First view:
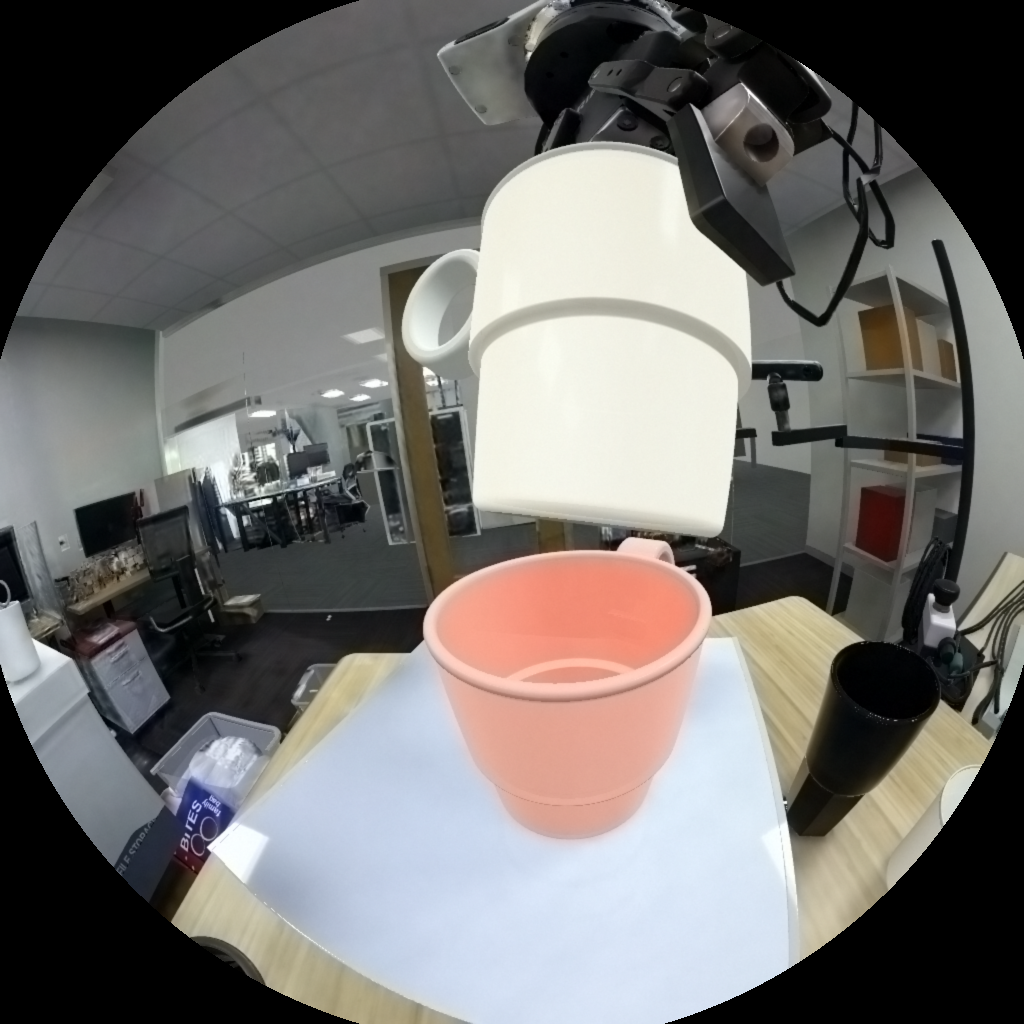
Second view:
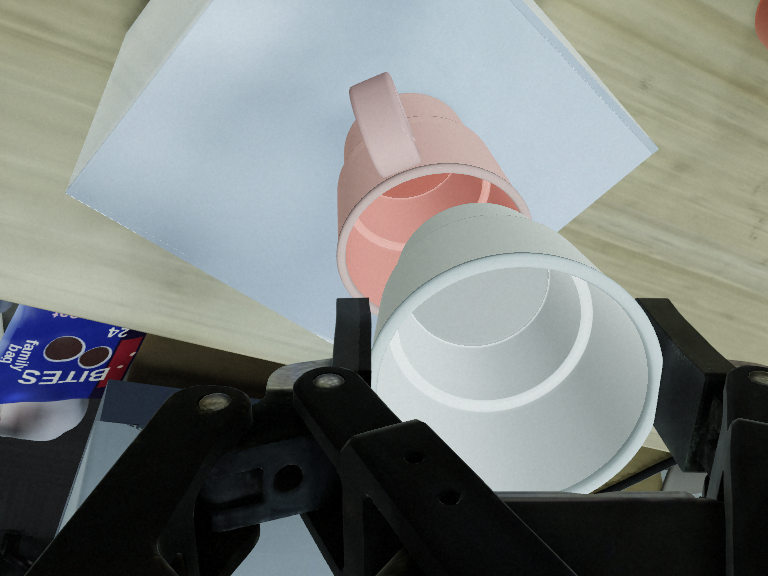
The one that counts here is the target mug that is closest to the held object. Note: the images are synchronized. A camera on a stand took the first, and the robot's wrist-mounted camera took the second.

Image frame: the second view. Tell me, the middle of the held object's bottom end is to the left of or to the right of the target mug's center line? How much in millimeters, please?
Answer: right, 8.7 mm
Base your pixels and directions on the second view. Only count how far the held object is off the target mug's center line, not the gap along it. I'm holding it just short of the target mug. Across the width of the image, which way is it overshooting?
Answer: To the right.
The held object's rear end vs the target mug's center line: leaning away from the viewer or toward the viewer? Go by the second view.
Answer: toward
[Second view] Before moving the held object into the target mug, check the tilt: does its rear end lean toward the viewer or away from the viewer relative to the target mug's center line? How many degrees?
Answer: toward, 19°
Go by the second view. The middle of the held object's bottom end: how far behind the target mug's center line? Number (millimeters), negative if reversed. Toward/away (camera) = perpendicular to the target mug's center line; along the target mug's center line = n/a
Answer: -0.5
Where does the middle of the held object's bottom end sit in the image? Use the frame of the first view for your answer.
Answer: [596, 524]
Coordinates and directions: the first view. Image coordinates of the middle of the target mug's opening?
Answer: [565, 597]
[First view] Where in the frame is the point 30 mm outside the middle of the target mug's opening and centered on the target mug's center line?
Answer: [554, 458]
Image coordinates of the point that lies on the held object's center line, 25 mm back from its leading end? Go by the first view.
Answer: [608, 398]
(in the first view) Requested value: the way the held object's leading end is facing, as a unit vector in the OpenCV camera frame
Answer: [-0.12, 0.99, -0.02]
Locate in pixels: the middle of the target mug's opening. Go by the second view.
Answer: [436, 253]
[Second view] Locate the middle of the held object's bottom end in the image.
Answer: [475, 278]
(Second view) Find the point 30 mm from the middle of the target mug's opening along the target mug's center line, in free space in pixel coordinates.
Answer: [455, 318]
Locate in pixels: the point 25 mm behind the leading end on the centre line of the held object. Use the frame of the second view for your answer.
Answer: [486, 314]
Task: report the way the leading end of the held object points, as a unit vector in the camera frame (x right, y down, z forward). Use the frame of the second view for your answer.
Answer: [0.00, -0.38, 0.92]
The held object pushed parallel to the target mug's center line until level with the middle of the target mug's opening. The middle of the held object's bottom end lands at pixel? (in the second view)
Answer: [462, 243]
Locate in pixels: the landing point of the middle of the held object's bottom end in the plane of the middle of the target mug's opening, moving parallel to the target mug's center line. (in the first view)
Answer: [599, 606]
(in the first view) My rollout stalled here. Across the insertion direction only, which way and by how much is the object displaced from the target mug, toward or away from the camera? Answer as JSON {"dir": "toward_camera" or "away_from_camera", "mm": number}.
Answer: {"dir": "toward_camera", "mm": 5.1}
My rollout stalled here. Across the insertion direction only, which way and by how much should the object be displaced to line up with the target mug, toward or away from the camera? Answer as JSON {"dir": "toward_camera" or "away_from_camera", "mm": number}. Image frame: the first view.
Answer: {"dir": "away_from_camera", "mm": 5.1}
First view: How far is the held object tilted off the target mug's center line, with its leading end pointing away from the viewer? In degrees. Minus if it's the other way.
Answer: -16
